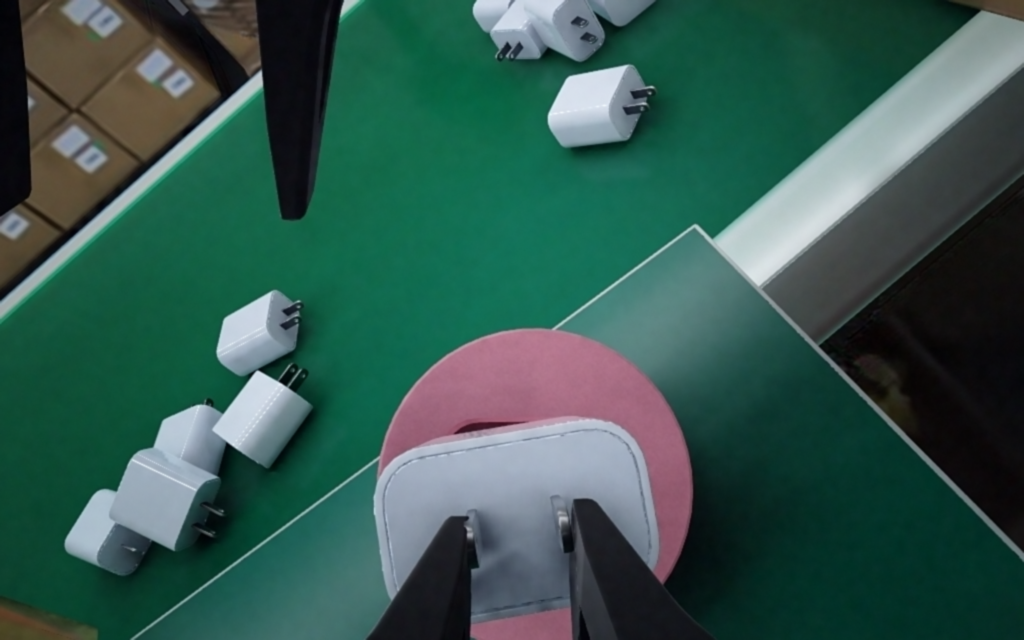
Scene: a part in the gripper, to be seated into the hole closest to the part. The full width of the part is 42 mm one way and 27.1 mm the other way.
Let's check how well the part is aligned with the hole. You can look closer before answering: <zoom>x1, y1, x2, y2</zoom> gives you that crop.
<zoom>340, 220, 760, 640</zoom>
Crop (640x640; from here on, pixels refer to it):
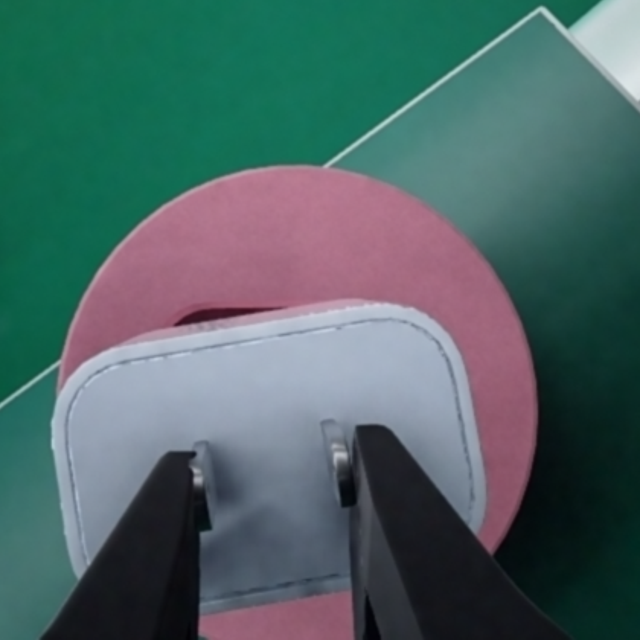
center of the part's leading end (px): [265, 415]
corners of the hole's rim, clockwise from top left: [150, 302], [440, 298], [448, 504], [149, 509]
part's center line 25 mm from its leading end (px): [267, 439]
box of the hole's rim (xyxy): [149, 298, 448, 509]
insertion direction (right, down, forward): [0.00, 0.19, 0.98]
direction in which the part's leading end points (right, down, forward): [-0.01, 0.11, 0.99]
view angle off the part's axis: 6°
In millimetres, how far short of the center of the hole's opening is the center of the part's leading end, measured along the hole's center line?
Hard to tell from nearly end-on: roughly 18 to 39 mm. A look from the side would help.
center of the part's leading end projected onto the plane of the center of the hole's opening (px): [263, 410]
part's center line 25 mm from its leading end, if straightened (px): [266, 420]
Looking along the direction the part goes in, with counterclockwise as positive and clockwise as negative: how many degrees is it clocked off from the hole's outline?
9°
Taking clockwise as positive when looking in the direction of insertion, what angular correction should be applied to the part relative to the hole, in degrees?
9°
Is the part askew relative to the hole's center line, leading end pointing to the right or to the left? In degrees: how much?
0°
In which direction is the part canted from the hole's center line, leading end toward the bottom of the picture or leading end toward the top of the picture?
up
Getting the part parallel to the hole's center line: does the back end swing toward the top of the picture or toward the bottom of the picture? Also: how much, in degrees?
up, 5°
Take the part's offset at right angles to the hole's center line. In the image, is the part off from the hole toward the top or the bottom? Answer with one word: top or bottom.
bottom
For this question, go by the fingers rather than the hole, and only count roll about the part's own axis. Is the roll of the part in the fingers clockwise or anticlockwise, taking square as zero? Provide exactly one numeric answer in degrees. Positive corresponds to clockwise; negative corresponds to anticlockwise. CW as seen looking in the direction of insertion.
-9
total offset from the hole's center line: 5.5 mm
